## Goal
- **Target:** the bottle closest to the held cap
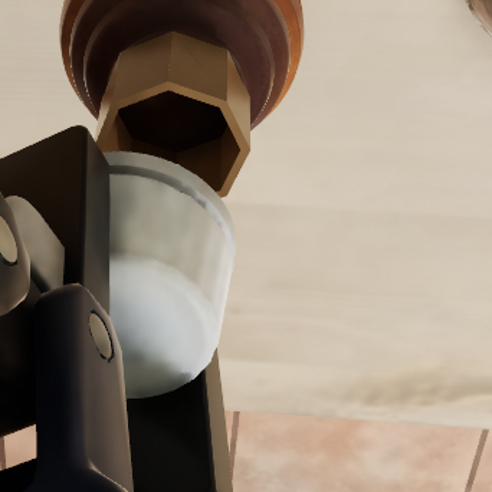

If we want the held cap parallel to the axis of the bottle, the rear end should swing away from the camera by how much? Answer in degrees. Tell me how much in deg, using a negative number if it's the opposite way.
-3
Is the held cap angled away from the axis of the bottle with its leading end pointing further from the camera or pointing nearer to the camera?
Nearer
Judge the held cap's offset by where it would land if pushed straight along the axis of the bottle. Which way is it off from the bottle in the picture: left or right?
Left
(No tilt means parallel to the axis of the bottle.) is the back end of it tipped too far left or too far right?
left
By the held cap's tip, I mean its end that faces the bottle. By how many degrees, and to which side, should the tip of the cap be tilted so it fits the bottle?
3° to the left
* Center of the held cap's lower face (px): (129, 235)
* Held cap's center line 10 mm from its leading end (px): (119, 283)
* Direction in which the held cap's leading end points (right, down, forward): [0.17, -0.65, 0.74]
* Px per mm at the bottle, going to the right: 6.4
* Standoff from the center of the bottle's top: 22 mm
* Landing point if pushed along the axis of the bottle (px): (140, 149)
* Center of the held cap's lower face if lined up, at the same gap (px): (162, 236)
